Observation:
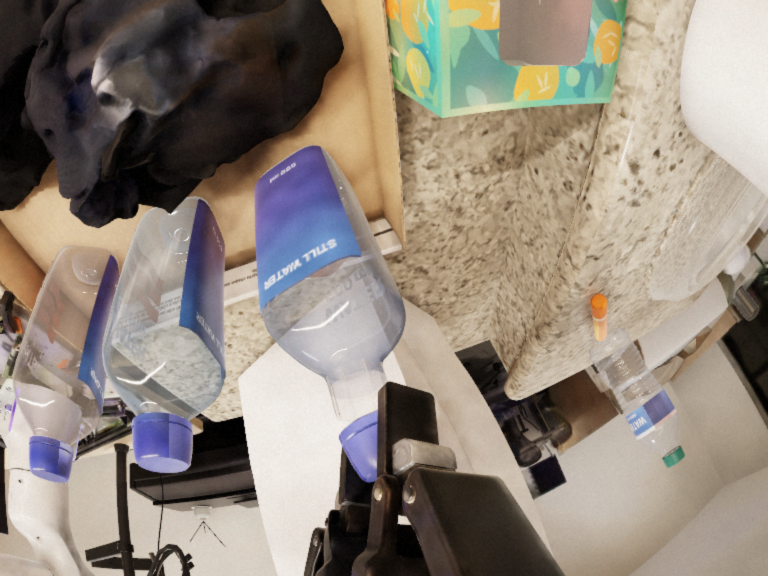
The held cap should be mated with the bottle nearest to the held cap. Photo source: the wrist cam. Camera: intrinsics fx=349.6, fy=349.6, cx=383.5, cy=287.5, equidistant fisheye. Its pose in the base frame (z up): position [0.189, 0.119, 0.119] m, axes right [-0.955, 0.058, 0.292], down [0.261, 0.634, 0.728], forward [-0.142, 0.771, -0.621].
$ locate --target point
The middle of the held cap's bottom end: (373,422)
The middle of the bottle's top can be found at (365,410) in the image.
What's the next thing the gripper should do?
Tilt the held cap's rear end 6.7 degrees to the left, pivoting on its leading end. Shift the held cap 2 mm to the left and 2 mm nearer to the camera. Then push it straight on.
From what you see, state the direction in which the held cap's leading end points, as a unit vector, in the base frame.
[0.12, -0.02, -0.99]
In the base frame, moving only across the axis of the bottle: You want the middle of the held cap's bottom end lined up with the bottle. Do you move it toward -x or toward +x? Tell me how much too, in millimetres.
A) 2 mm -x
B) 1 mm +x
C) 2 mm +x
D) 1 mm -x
C
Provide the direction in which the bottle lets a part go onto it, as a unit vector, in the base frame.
[0.00, 0.00, -1.00]
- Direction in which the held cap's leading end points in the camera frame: [-0.40, -0.70, 0.58]
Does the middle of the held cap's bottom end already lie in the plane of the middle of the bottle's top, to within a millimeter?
No
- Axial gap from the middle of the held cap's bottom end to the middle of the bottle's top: 6 mm
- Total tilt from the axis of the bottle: 6.8 degrees
